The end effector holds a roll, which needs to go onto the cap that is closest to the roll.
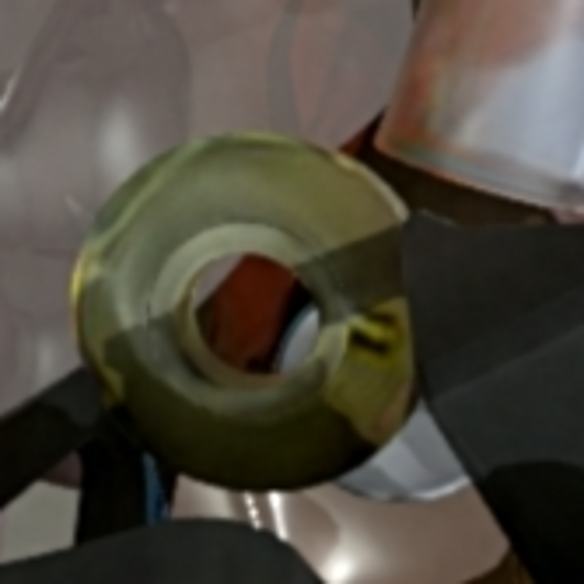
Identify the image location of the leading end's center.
(259, 310)

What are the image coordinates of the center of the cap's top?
(391, 397)

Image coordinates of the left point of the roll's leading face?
(95, 293)

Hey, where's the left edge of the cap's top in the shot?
(270, 383)

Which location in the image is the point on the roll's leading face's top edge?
(263, 132)

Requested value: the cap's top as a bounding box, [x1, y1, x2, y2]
[270, 278, 518, 502]

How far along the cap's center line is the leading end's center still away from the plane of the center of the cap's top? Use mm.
10.9 mm

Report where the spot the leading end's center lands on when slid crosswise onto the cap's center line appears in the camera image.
(378, 422)

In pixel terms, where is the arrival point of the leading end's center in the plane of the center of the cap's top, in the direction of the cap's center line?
(280, 293)

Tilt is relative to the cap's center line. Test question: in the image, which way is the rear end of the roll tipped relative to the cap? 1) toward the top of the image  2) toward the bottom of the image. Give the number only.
1

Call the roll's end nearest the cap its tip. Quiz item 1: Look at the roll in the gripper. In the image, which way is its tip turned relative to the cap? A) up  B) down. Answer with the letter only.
B

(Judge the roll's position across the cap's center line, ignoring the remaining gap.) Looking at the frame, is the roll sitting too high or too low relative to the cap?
Too high

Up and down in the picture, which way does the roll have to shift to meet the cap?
Down

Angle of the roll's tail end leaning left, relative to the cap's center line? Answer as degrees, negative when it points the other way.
-7

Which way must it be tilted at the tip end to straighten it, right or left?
right

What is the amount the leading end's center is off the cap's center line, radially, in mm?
26.8 mm
